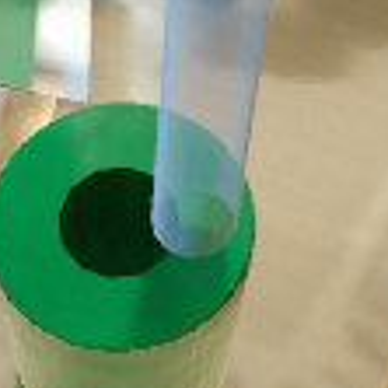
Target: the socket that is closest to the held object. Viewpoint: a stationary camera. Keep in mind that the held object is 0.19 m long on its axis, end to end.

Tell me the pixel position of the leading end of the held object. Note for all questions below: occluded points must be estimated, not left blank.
[193, 223]
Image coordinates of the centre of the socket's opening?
[118, 221]
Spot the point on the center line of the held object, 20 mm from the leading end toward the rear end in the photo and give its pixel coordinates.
[209, 81]
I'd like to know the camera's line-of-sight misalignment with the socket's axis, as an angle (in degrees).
22.0 degrees
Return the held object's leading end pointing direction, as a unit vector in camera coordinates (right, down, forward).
[0.12, 0.49, 0.86]
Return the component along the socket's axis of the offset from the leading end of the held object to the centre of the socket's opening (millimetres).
4 mm
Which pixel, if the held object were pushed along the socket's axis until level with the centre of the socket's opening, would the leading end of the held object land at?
[192, 238]
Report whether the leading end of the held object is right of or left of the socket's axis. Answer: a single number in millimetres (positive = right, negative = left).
7
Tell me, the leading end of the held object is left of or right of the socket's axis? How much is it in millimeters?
right, 7 mm
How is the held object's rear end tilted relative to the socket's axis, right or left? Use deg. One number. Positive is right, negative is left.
1.0
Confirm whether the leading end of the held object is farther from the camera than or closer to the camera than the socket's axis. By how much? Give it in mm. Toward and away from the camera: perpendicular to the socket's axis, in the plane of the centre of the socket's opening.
closer, 2 mm
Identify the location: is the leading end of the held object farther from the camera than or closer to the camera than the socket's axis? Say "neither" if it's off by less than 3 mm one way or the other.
neither
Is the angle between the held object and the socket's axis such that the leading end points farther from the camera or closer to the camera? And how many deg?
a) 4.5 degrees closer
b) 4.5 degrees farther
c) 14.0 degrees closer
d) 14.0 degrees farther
c
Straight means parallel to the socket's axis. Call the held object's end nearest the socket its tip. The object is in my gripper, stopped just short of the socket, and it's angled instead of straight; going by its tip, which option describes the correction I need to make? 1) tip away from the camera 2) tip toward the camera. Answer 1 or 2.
1
